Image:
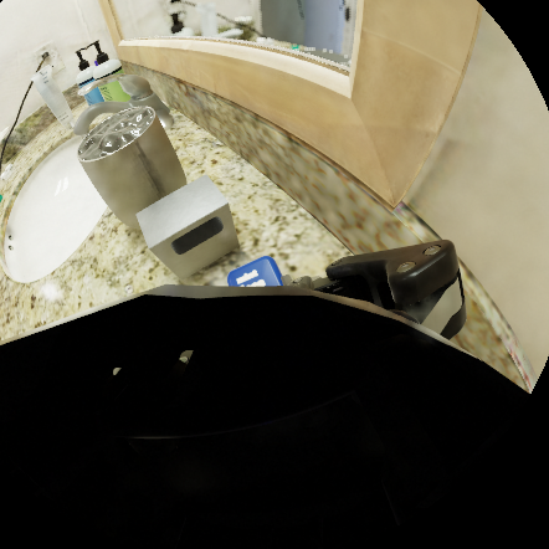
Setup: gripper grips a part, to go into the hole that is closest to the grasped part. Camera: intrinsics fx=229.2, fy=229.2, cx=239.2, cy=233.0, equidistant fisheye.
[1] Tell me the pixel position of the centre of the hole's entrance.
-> (198, 236)
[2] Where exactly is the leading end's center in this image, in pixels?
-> (249, 265)
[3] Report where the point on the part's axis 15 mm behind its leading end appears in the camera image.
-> (256, 284)
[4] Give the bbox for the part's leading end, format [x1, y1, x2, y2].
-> [228, 253, 270, 275]
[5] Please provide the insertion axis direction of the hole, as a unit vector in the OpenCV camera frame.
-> [-0.52, -0.70, 0.49]
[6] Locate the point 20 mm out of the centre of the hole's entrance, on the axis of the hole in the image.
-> (210, 256)
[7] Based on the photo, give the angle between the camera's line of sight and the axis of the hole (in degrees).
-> 56°
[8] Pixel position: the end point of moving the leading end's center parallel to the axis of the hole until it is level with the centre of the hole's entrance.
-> (223, 228)
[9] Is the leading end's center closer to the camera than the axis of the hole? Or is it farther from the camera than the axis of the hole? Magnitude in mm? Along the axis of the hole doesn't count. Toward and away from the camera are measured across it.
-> Farther, 10.0 mm
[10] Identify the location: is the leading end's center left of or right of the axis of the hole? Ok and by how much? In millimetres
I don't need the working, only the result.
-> Right, 19.9 mm
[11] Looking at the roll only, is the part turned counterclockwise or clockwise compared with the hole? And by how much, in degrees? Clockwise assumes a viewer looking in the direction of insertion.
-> Counterclockwise, 13°
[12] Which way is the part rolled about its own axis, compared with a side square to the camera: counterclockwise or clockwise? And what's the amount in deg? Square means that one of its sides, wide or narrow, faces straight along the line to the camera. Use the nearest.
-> Counterclockwise, 10°
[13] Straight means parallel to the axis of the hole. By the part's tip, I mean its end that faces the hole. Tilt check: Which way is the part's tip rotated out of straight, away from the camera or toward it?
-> The tip is rotated 3° away from the camera.
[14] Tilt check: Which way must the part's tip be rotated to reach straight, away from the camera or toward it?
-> The tip must be rotated 3° toward the camera.
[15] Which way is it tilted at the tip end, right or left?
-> right
